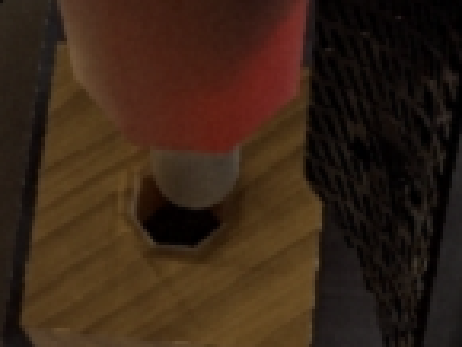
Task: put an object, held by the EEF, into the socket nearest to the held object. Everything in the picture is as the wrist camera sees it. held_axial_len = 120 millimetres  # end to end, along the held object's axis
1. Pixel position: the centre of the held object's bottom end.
(196, 167)
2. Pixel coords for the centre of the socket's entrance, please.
(179, 194)
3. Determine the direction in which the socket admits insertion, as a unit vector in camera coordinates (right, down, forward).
[-0.02, 0.38, 0.92]
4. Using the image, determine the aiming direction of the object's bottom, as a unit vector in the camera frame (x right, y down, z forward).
[-0.01, 0.44, 0.90]
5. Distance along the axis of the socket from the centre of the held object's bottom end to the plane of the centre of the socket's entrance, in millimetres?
Can't tell exactly from nearly end-on: about 5 to 29 mm. A look from the side would settle it.
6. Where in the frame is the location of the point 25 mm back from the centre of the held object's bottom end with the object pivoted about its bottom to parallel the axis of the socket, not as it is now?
(195, 114)
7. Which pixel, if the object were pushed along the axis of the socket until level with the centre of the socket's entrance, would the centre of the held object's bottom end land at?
(196, 193)
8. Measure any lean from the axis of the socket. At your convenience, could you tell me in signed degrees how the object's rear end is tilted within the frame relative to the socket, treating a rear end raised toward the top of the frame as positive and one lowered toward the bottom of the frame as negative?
+4°
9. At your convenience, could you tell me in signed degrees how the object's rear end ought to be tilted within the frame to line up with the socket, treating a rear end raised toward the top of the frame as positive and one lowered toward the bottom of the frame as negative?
-4°
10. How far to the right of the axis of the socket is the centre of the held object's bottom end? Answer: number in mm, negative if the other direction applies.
2
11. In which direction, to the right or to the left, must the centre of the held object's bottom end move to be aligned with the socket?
Left
